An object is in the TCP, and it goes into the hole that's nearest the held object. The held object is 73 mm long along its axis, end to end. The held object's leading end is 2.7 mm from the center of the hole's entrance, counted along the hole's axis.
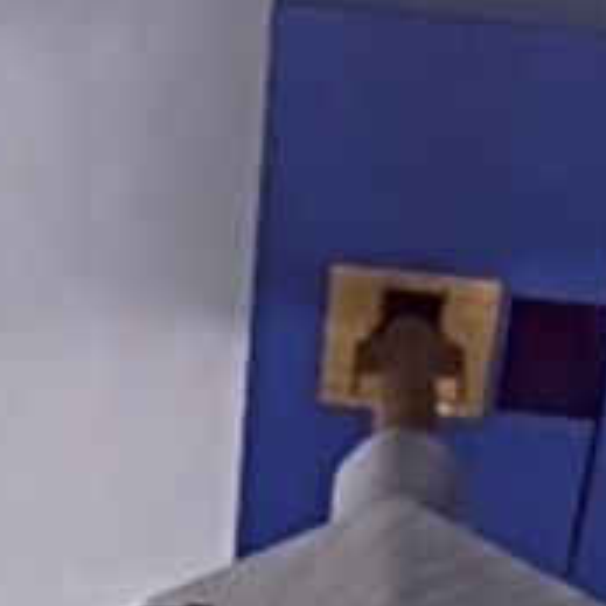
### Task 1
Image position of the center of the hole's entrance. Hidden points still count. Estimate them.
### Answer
[408, 344]
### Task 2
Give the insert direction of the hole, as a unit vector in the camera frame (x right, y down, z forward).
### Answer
[0.08, -0.46, 0.88]
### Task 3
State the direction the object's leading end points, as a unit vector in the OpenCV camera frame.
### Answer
[0.09, -0.40, 0.91]
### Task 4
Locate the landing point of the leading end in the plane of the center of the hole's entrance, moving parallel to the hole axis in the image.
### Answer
[411, 313]
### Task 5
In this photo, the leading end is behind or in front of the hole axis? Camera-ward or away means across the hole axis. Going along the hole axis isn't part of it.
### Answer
In front
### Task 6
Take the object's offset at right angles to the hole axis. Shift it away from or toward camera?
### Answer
Away
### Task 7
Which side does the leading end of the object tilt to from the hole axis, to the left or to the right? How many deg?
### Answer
Right, 1 degree
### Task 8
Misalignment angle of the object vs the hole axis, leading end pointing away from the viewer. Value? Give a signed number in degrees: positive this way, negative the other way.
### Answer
4
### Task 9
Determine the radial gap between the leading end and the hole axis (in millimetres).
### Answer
4 mm
